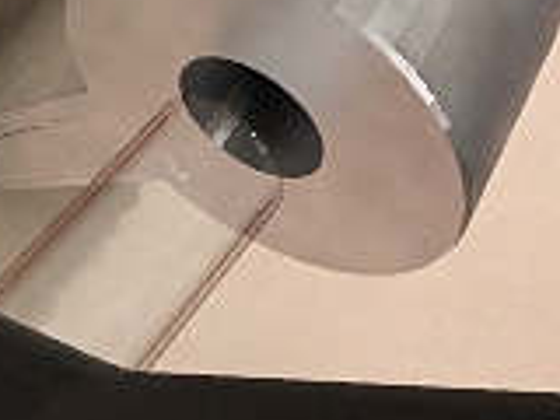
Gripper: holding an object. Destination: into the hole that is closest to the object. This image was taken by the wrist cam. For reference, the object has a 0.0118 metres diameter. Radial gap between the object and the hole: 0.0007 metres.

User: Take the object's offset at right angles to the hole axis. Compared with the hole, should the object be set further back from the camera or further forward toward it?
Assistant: Further forward

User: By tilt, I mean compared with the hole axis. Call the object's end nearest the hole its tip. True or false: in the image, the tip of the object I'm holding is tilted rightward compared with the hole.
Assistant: True

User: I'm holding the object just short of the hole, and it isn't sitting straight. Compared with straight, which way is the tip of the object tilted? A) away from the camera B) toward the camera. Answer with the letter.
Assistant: A
